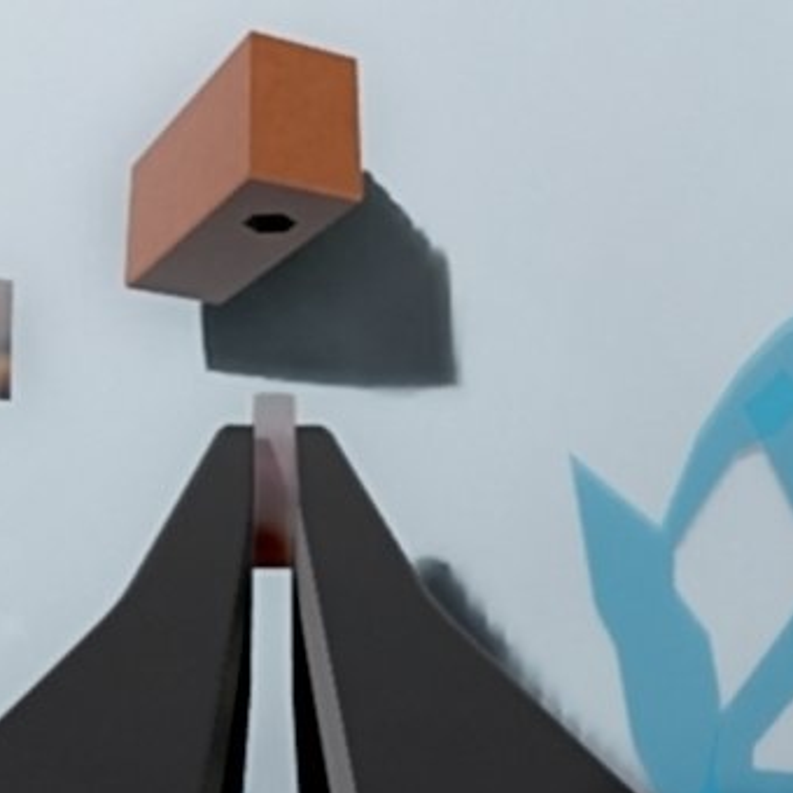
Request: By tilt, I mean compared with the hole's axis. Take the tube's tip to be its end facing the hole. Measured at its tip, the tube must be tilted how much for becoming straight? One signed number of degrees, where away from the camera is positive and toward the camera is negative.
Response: +6°
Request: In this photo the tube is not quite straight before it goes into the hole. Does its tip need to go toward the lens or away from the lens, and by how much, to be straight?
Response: Away from the lens, 6°
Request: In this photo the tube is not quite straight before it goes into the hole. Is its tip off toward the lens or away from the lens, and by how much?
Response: Toward the lens, 6°
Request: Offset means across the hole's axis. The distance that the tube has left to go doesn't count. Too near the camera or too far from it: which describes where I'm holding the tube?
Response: Too far from it.
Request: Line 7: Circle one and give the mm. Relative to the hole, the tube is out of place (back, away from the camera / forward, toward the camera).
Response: Back, away from the camera, 2 mm
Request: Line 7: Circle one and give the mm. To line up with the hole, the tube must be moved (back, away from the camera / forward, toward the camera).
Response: Forward, toward the camera, 2 mm
